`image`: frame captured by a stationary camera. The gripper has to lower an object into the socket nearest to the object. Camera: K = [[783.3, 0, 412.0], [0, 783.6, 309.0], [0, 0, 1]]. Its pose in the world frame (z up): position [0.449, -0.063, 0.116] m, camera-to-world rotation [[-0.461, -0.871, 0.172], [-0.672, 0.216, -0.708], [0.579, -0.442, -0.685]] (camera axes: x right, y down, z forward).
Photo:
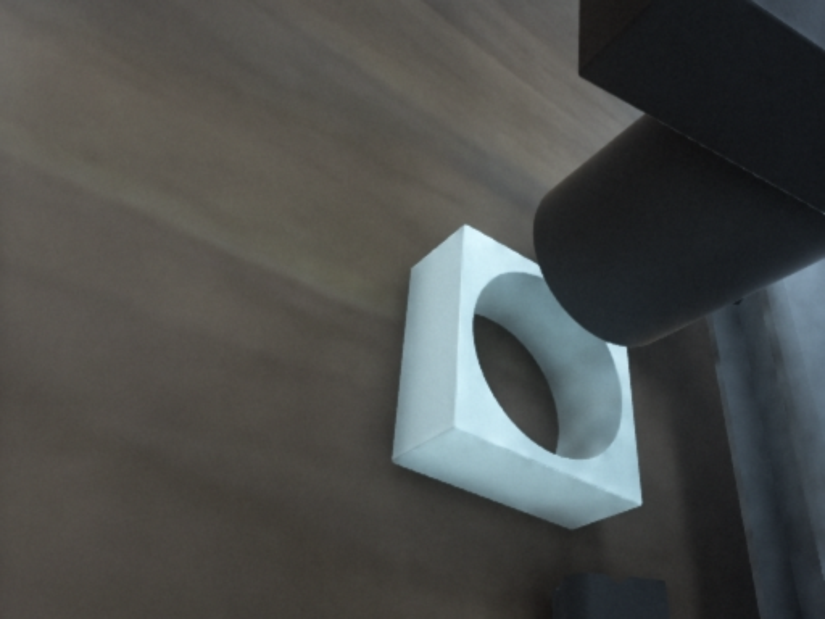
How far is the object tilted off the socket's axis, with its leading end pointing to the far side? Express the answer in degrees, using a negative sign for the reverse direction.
+8.6
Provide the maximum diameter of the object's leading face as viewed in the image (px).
183
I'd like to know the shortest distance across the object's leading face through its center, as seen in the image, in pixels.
117
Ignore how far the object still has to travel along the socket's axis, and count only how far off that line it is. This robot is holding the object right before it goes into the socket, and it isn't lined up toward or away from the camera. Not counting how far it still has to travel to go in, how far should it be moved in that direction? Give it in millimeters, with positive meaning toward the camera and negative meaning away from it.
+9.2 mm
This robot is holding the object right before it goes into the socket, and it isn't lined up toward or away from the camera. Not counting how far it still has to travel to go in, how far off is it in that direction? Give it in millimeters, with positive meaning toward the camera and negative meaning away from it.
-9.2 mm
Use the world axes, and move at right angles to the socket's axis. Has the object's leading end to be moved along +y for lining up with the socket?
Yes
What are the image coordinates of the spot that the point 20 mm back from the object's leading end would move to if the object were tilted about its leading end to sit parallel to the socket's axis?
(687, 209)
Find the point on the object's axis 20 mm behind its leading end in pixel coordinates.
(681, 214)
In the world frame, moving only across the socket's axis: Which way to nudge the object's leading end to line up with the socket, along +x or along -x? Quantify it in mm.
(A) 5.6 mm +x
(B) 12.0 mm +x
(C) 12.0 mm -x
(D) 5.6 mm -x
C
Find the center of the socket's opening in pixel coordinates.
(551, 361)
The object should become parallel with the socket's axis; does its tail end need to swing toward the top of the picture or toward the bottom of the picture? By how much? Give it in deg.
0.6° up
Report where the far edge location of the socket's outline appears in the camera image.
(598, 330)
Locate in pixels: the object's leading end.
(604, 262)
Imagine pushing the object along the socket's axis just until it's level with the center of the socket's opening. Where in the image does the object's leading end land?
(545, 301)
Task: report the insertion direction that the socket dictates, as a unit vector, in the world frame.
[0.00, 0.00, -1.00]
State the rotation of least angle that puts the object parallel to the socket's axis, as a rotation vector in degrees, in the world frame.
[9, 1, 0]
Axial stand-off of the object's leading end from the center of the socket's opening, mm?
16.9 mm
